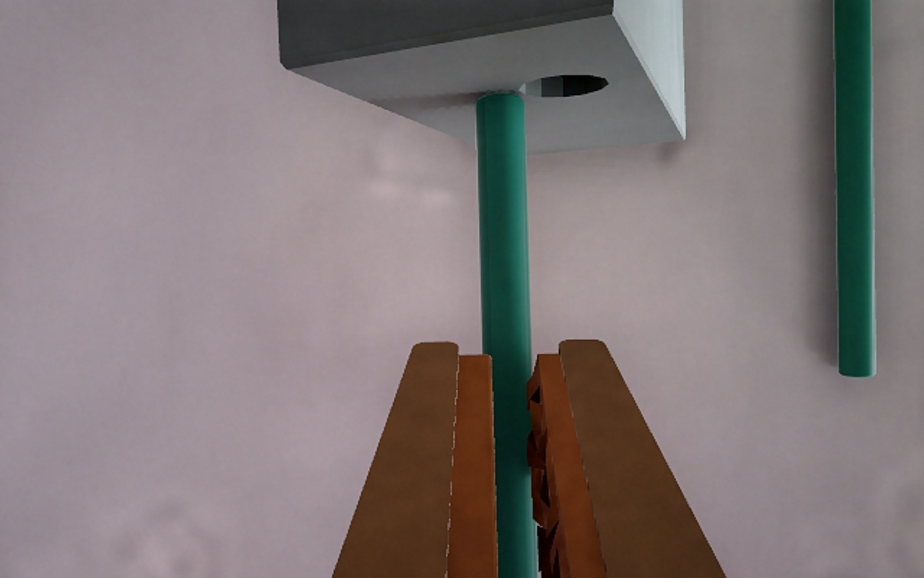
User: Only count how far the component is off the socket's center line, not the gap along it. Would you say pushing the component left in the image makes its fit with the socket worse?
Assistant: Yes
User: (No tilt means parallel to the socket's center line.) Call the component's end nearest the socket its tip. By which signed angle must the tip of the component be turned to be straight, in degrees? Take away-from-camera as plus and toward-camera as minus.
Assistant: -4°
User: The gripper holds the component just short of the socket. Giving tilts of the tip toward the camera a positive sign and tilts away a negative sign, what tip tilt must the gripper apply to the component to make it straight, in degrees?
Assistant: +4°
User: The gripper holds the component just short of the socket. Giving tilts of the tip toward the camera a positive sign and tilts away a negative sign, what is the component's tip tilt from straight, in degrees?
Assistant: -4°
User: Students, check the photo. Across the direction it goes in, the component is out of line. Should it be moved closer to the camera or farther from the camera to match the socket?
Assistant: Closer
